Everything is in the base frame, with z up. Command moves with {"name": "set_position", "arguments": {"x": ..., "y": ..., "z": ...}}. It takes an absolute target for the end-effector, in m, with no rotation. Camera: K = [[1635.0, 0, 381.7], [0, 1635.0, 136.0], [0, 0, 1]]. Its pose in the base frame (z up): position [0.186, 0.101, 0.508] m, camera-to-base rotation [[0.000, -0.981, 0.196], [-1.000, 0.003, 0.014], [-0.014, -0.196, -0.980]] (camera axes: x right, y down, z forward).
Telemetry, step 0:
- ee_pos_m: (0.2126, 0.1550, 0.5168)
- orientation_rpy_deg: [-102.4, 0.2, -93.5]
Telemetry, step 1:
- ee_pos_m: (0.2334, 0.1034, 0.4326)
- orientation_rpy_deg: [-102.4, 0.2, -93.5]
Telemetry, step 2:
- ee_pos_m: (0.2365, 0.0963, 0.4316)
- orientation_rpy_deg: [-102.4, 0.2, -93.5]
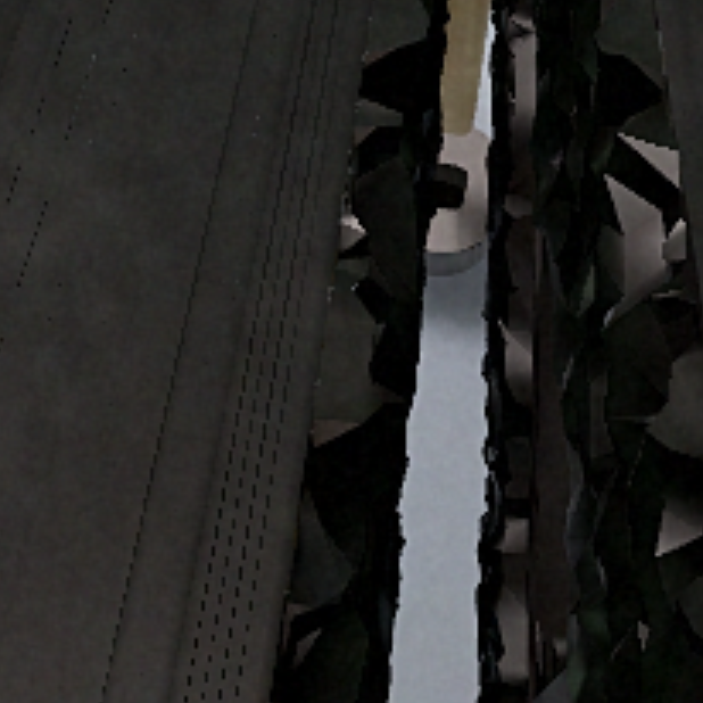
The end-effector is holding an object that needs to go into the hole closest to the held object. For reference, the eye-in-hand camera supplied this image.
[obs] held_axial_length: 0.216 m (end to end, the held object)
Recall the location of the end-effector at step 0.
(0.2126, 0.1550, 0.5168)

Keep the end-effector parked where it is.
{"name": "set_position", "arguments": {"x": 0.2365, "y": 0.0963, "z": 0.4316}}
